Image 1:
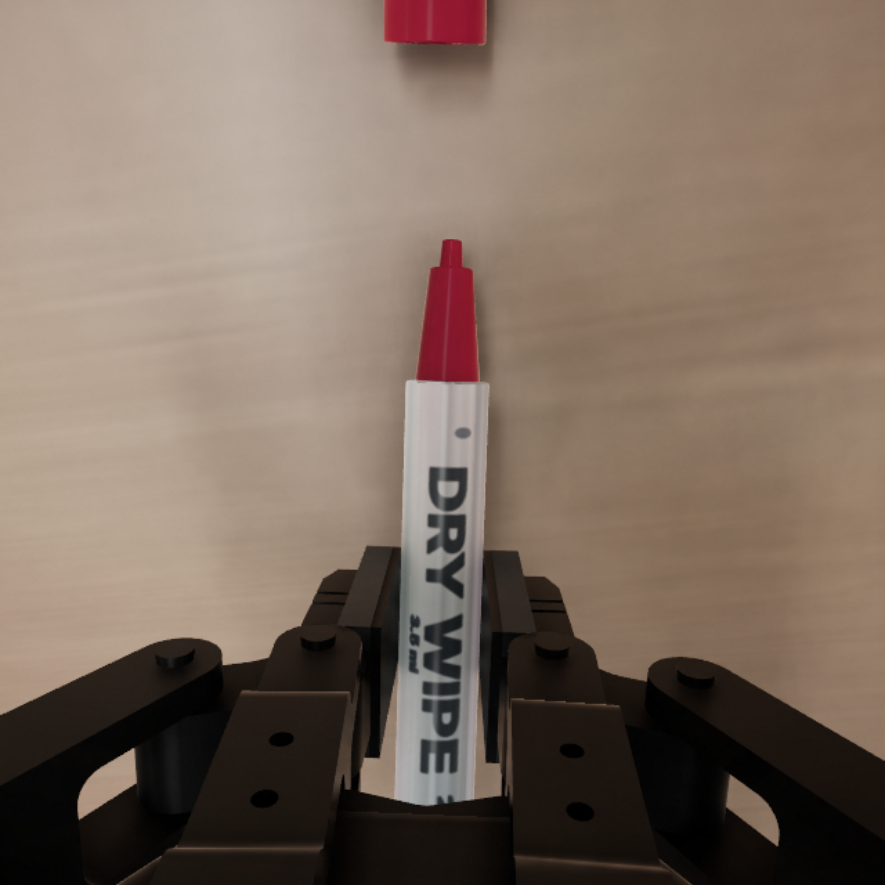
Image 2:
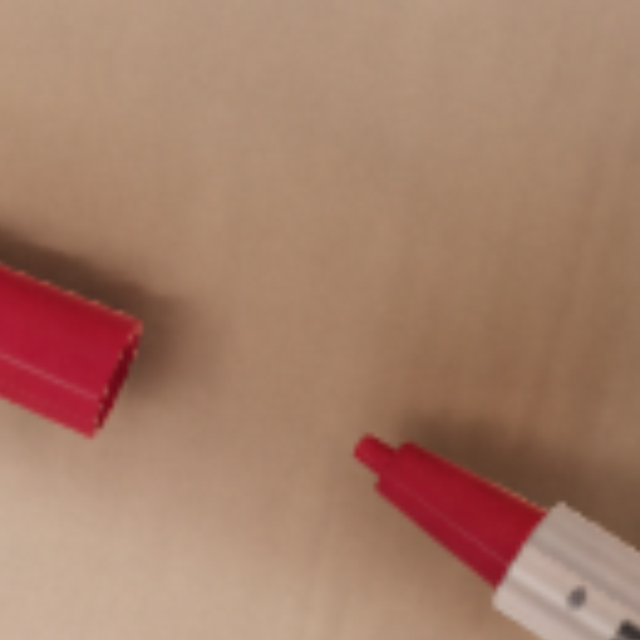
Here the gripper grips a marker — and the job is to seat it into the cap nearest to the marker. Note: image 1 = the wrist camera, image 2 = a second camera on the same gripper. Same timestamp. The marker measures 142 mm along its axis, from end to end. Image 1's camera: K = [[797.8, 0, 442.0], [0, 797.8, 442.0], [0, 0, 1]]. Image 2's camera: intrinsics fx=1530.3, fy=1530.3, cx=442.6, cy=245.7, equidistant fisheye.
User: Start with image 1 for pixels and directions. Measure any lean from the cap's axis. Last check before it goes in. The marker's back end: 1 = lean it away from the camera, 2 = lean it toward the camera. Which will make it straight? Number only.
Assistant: 1
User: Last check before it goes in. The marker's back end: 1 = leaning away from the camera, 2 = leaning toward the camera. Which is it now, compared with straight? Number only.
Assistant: 2
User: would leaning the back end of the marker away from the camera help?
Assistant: yes
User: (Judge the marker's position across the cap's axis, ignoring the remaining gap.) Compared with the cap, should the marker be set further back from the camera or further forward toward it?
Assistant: Further forward
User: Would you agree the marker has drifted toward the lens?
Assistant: No
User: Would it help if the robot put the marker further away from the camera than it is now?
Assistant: No
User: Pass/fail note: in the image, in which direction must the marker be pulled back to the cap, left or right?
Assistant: Left
